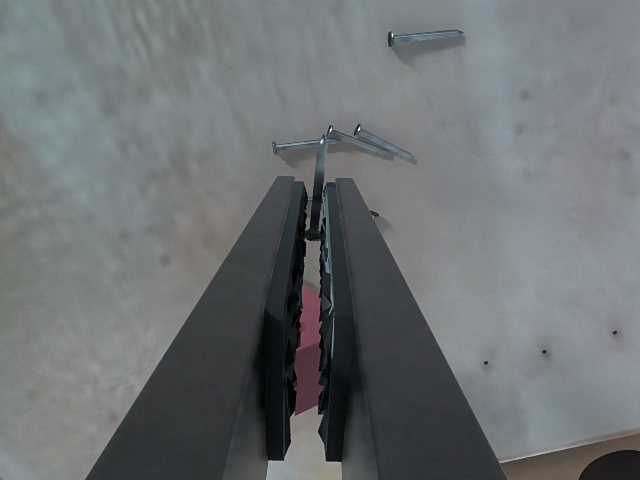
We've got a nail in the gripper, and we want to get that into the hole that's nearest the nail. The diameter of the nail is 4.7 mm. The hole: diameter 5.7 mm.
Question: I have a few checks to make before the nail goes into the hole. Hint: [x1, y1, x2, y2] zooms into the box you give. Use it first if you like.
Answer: [140, 100, 520, 480]
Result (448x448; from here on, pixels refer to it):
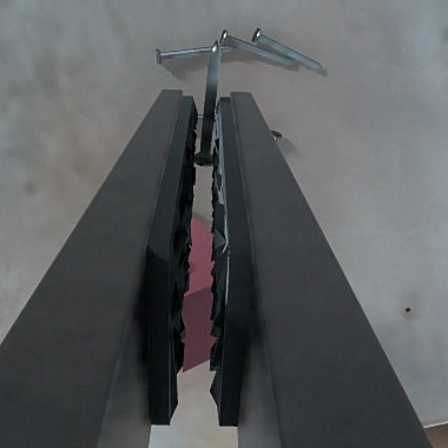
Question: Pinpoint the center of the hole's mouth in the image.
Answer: (185, 267)
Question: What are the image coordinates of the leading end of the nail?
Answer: (204, 160)
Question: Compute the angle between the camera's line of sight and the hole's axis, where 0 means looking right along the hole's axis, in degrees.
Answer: 56
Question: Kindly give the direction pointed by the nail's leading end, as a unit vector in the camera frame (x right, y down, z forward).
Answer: [-0.10, 0.85, 0.53]
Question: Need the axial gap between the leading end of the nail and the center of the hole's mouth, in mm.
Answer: 31.4
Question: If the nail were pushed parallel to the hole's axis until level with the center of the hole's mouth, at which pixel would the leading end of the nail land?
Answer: (207, 293)
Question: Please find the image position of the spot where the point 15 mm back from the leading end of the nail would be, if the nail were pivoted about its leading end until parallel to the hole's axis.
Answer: (202, 84)
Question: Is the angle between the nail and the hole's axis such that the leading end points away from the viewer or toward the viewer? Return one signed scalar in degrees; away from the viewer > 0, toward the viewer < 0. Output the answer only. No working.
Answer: 11
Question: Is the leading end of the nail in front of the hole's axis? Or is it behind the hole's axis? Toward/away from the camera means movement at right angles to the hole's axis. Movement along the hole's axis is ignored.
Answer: In front
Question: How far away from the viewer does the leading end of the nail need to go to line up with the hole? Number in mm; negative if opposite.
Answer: 10.2
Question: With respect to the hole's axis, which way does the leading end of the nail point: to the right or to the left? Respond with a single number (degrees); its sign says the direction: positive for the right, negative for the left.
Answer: -6
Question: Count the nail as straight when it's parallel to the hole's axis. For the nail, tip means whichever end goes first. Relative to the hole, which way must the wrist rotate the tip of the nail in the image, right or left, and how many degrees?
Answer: Right, 6 degrees
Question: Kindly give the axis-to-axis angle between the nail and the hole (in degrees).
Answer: 12
